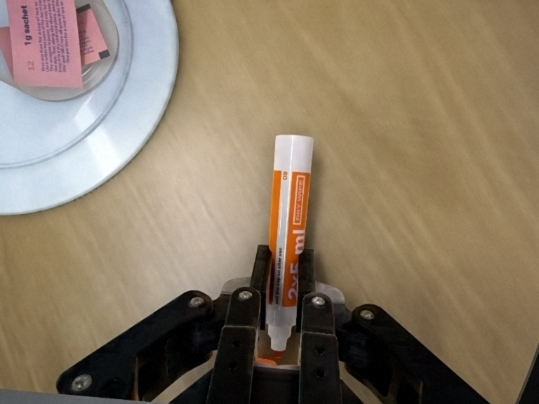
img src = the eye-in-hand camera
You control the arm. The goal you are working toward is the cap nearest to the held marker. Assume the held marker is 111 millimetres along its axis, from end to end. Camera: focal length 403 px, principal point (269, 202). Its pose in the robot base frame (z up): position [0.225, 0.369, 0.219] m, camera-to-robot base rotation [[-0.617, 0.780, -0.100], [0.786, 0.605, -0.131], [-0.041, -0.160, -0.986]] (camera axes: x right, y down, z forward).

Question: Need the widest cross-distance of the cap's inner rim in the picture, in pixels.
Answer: 26
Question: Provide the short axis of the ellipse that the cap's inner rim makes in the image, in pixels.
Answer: 6
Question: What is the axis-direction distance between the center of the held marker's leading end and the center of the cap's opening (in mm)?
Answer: 2
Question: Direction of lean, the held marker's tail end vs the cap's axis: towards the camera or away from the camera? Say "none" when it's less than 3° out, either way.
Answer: towards
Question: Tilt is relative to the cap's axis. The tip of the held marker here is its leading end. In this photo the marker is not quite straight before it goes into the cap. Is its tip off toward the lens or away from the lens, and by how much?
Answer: Away from the lens, 12°
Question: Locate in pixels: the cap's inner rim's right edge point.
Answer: (274, 363)
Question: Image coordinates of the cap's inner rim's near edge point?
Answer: (260, 365)
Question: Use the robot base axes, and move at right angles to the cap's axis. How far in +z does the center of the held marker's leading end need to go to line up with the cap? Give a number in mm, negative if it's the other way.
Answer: 2
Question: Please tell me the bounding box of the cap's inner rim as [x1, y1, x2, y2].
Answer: [248, 358, 274, 365]
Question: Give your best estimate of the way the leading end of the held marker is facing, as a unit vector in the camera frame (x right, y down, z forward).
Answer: [-0.08, 1.00, 0.05]
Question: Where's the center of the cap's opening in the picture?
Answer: (261, 362)
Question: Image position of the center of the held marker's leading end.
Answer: (277, 358)
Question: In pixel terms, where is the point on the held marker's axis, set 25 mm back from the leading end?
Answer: (281, 309)
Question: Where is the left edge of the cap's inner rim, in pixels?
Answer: (248, 360)
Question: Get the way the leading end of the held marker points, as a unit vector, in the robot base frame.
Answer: [0.82, 0.54, -0.20]
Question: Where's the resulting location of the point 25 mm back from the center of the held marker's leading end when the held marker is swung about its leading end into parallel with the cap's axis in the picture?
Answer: (281, 307)
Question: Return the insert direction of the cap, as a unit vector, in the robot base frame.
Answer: [0.83, 0.55, 0.00]
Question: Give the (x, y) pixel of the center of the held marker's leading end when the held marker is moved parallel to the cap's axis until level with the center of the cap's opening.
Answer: (277, 362)
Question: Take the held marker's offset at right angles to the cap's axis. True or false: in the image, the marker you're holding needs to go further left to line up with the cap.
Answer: True
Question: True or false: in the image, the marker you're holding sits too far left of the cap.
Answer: False
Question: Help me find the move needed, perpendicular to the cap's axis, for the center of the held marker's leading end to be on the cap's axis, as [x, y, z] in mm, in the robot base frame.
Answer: [4.4, -6.5, 2.3]
